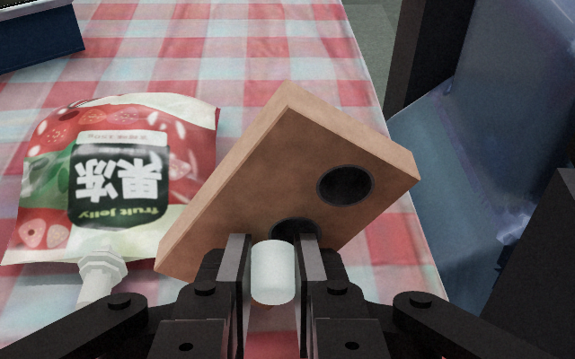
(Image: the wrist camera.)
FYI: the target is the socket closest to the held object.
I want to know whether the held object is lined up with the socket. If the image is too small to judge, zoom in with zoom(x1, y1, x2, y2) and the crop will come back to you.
zoom(210, 200, 360, 350)
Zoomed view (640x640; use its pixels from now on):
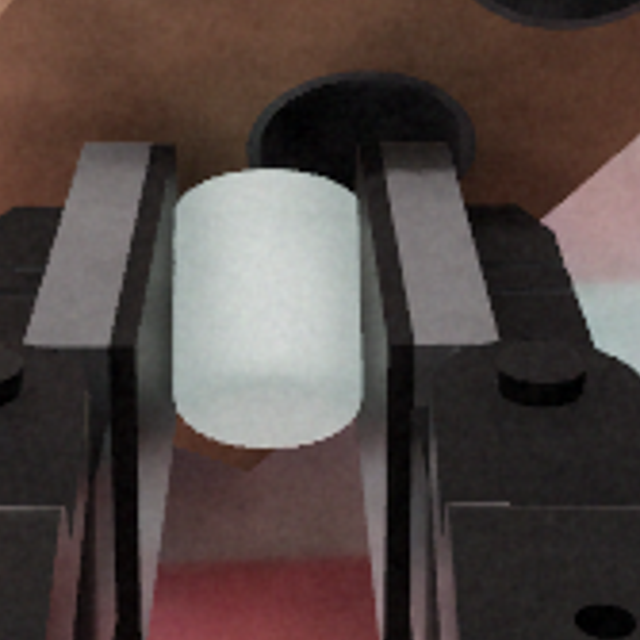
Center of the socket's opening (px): (361, 149)
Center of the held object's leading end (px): (270, 217)
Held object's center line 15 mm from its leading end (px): (267, 401)
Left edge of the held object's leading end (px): (172, 218)
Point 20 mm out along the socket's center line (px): (374, 364)
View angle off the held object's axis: 61°
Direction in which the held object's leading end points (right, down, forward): [-0.01, -0.79, 0.61]
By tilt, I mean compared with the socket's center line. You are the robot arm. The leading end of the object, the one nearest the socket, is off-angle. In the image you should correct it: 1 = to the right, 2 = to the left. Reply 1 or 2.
2
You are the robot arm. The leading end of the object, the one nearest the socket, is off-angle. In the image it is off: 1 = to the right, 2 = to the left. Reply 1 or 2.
1
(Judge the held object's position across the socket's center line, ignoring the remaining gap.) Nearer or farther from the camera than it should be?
farther
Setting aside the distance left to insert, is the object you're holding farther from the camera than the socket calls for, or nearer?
Farther
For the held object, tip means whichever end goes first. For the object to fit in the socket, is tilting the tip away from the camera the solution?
Yes
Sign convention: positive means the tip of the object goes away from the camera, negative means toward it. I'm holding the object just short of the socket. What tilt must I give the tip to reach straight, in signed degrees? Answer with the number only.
10
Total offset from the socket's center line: 7.4 mm
